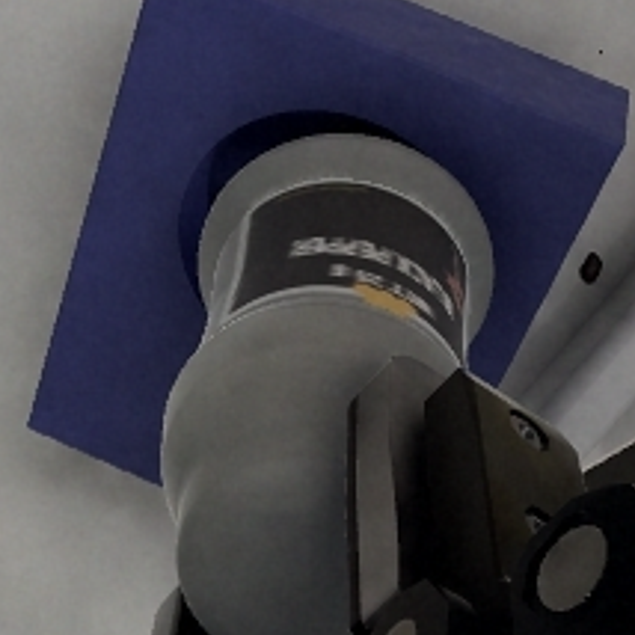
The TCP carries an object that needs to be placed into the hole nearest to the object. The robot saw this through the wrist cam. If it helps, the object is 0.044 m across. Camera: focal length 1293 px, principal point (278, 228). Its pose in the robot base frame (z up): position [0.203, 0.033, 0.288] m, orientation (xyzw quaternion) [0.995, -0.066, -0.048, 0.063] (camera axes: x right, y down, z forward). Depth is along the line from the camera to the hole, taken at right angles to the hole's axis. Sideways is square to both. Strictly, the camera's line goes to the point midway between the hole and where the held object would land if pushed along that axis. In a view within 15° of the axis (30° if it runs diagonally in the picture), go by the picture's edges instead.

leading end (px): (345, 265)
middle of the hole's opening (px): (324, 253)
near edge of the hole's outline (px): (383, 127)
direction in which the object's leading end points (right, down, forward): [0.10, -0.45, 0.89]
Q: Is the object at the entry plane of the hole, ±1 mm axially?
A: no
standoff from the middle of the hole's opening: 9.6 mm
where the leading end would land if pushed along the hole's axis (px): (358, 236)
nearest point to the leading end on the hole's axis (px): (309, 283)
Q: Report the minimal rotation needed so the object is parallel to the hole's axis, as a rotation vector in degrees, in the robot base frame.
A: [0, -9, -3]
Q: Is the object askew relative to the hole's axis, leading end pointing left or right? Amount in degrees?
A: left, 8 degrees
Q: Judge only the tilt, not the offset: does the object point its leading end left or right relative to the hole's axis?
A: left
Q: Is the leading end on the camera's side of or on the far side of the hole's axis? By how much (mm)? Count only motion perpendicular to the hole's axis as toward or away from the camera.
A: camera's side, 5.6 mm
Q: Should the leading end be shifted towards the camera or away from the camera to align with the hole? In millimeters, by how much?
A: away, 5.6 mm
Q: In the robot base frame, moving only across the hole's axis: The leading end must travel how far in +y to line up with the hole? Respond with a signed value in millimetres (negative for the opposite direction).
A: -2.3
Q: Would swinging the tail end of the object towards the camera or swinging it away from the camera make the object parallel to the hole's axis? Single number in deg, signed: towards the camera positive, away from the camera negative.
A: -5
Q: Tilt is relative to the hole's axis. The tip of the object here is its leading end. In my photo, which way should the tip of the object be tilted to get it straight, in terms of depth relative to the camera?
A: Toward the camera
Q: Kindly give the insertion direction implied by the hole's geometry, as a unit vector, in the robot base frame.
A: [0.23, 0.31, -0.92]
